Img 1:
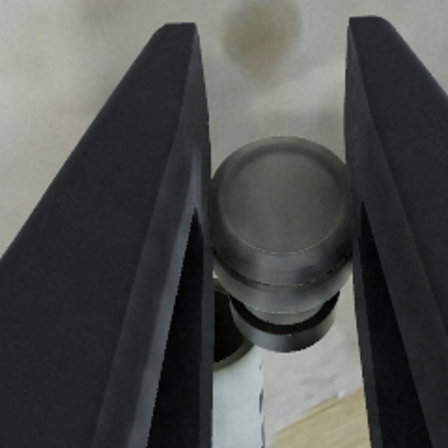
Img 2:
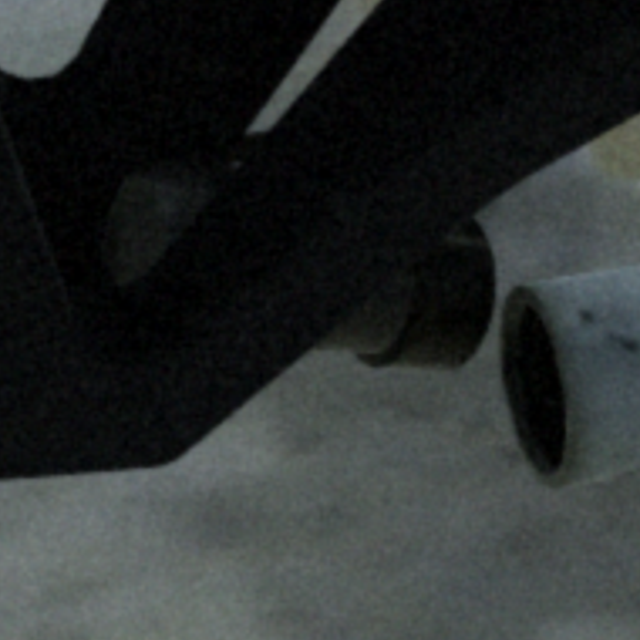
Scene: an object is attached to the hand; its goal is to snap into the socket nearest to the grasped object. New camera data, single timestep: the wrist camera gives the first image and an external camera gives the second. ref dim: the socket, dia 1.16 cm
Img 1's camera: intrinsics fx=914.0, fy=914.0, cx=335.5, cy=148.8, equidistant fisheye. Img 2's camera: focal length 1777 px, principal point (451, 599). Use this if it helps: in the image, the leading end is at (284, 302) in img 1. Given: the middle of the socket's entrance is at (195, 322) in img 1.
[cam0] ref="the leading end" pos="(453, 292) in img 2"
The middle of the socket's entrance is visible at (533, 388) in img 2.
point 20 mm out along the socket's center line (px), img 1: (182, 182)
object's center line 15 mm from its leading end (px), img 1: (283, 245)
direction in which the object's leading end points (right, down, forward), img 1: [-0.04, 0.51, 0.86]
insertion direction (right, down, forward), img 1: [-0.04, 0.79, 0.61]
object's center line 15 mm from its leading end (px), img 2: (267, 274)
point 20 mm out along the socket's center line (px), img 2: (254, 440)
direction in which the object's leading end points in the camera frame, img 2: [0.84, -0.02, 0.55]
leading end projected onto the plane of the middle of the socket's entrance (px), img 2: (490, 285)
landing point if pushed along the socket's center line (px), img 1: (284, 320)

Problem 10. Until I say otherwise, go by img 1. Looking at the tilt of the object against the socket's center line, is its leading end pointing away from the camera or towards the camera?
away

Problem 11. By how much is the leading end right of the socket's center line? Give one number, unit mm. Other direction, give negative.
9.7

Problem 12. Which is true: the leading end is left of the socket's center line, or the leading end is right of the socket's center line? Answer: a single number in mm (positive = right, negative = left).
9.7

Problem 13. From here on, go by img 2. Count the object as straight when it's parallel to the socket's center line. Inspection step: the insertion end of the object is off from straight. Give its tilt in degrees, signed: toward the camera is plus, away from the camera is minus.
-18.3°

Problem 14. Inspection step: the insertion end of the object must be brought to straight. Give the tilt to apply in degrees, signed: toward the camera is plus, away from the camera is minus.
18.3°
